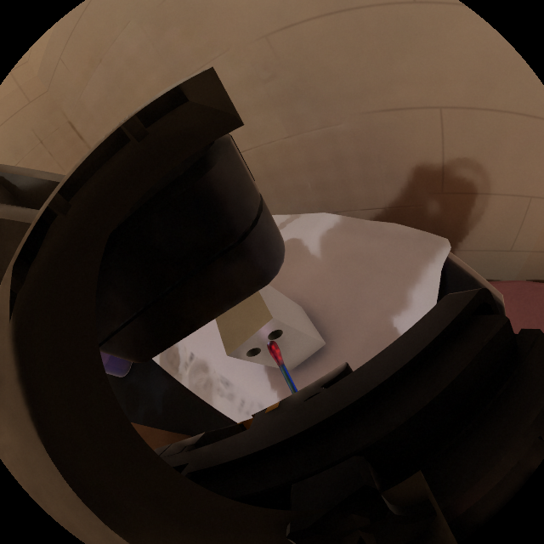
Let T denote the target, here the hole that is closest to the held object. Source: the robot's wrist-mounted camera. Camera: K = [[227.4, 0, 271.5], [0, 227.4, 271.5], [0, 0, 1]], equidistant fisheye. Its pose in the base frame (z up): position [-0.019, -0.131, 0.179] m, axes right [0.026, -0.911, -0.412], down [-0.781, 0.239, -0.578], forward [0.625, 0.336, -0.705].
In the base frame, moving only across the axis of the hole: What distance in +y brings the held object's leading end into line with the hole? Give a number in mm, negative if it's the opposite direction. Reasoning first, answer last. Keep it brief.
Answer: Move right ≈ 4.5 mm, along [0.43, -0.88, -0.21]
Move away from the camera ≈ -2.4 mm, along [-0.09, 0.19, -0.98]
y: 4.5 × -0.88 + -2.4 × 0.19 = -4.4 mm
Answer: -4.4

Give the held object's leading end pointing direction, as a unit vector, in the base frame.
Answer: [0.90, 0.44, -0.02]

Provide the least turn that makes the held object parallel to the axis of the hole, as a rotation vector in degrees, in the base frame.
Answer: [1, -1, 0]

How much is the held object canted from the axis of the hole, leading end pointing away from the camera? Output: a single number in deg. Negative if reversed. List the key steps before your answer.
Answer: If it were straight, the held object would be seen about 60° from end-on
It's seen about 59° from end-on
Its tail end leans 60 - 59 = 1° toward the camera, so its leading end points away from the camera
Answer: +1

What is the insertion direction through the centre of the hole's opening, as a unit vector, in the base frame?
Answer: [0.90, 0.44, 0.00]

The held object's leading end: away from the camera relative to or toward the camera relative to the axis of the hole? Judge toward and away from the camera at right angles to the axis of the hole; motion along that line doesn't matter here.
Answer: away
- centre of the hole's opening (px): (275, 334)
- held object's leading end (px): (270, 341)
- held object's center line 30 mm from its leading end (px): (290, 384)
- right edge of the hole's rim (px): (282, 331)
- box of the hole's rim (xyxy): [267, 329, 282, 339]
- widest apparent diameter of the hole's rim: 16 px
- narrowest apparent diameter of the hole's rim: 8 px
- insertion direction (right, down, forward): [-0.38, -0.59, 0.71]
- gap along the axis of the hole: 1.2 mm
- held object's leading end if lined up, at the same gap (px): (276, 336)
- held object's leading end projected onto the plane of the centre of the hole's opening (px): (269, 340)
